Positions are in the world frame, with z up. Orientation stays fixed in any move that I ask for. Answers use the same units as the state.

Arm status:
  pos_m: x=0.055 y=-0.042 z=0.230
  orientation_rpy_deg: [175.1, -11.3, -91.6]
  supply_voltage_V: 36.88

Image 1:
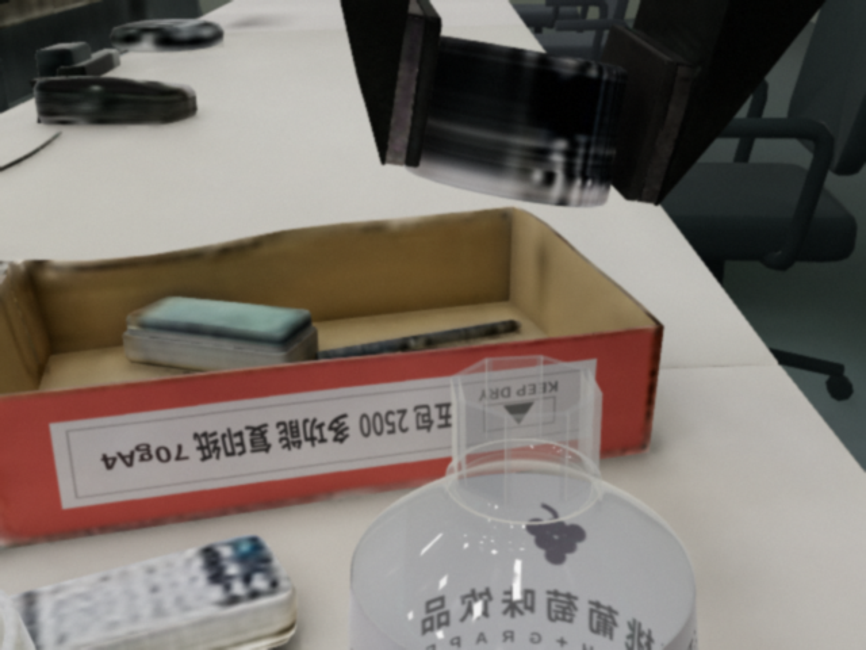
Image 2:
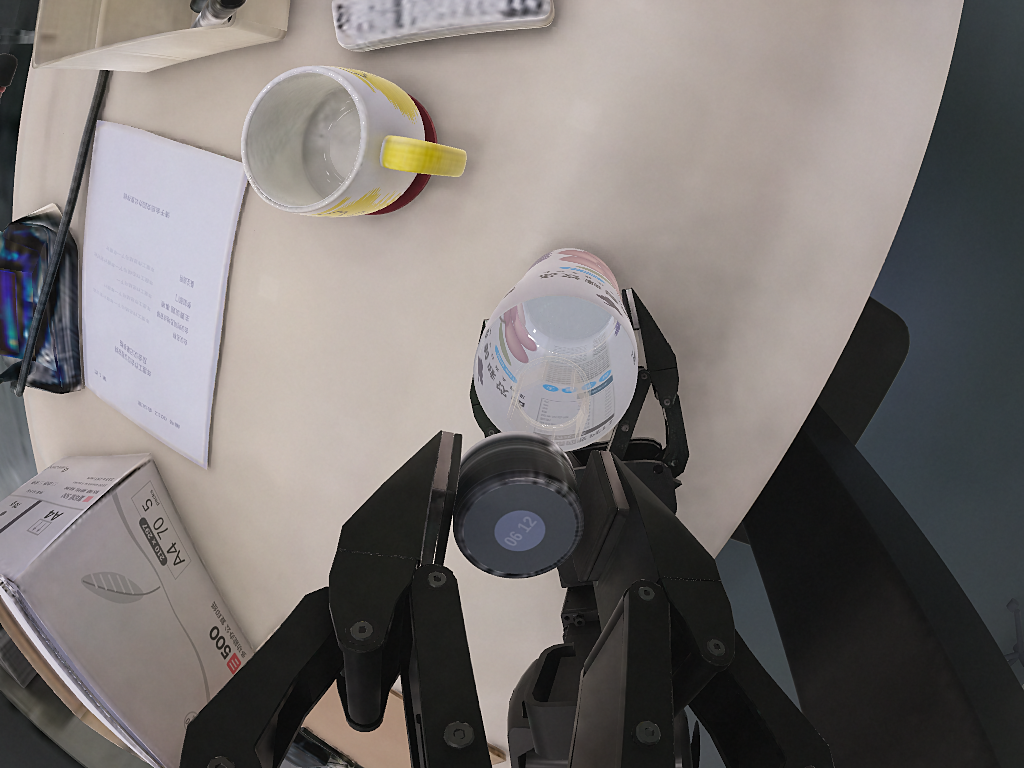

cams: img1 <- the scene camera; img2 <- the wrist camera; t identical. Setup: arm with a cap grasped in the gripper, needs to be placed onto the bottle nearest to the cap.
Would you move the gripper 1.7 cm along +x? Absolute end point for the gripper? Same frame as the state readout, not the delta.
x=0.072 y=-0.042 z=0.230
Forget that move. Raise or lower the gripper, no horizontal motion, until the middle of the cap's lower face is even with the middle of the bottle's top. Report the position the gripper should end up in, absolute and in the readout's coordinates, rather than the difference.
x=0.055 y=-0.042 z=0.194
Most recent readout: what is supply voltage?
36.88 V
